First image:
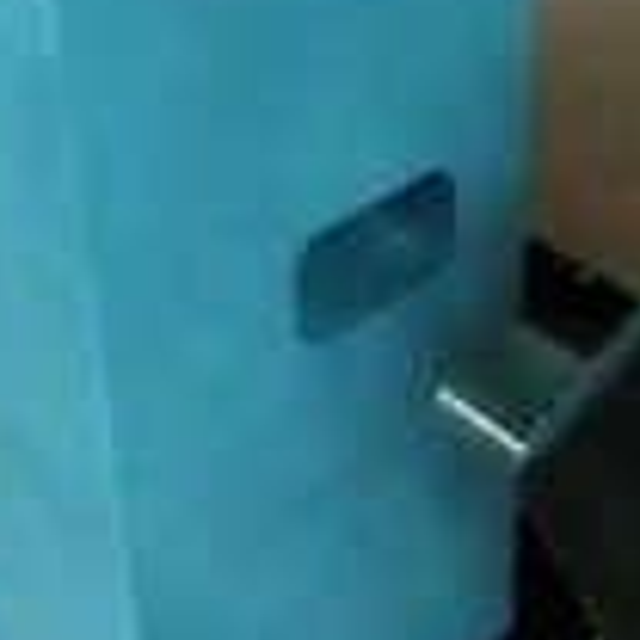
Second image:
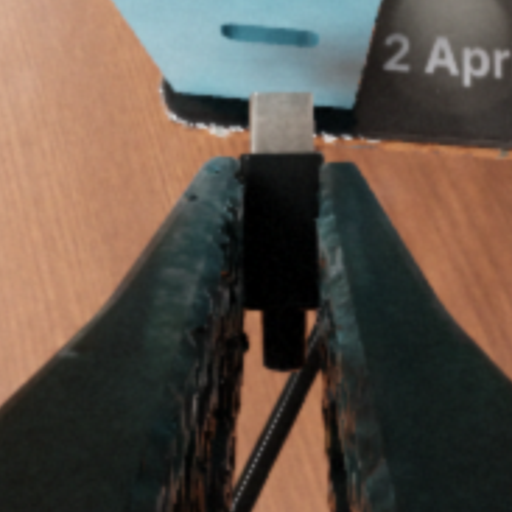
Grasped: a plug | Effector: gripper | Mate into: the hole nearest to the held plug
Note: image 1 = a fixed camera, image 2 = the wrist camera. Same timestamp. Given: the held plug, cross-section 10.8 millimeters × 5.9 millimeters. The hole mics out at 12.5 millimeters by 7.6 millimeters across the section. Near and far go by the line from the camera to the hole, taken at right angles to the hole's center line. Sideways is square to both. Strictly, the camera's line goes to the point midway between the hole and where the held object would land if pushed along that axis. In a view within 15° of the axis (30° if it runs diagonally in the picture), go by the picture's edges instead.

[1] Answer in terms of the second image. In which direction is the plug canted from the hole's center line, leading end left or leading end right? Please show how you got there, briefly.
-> Leading end at (281, 92)
30 mm back along its center line: (284, 353)
If it were straight, that would be at (254, 356)
The difference has a component of 30.1 px right
At about 8.65 px/mm, that's 30.1 / 8.65 = 3.5 mm
Its back end leans asin(3.5 / 30) = 7° that way, so its leading end points left
So: left

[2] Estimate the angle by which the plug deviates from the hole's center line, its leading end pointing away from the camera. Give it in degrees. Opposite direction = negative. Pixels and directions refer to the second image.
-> -7

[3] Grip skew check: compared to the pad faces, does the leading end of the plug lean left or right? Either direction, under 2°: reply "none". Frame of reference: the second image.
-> none

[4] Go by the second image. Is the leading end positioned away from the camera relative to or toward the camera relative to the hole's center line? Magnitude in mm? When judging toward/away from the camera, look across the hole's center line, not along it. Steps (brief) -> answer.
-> The second image: leading end at (281, 92), hole at (269, 35)
The first image: leading end at (476, 365), hole at (378, 256)
Let g be the gap along the axis, d the offset away from the second image's camera, and s the offset to the right in the second image
s ≈ 2.2 mm
In the second image it looks 7.1 mm out along the axis: 0.96 g + 0.27 d = 7.1
In the first image it looks 2.3 mm across the axis (down is positive): 0.72 d - 0.69 s = 2.3
Solving: g = 5.9 mm, d = 5.3 mm
So: 5.3 mm away
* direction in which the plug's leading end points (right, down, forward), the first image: [-0.73, -0.38, 0.56]
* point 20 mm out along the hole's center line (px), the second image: (251, 202)
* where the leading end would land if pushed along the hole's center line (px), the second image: (285, 48)
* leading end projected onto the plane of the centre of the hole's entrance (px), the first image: (402, 317)

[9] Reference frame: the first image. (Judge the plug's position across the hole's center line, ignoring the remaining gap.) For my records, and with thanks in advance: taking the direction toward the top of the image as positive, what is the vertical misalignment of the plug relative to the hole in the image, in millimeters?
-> -2.2 mm

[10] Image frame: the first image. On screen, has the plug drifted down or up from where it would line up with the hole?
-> Down

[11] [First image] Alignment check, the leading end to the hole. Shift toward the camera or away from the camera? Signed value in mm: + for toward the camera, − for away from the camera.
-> 5.2

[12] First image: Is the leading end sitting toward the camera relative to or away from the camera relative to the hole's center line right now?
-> away
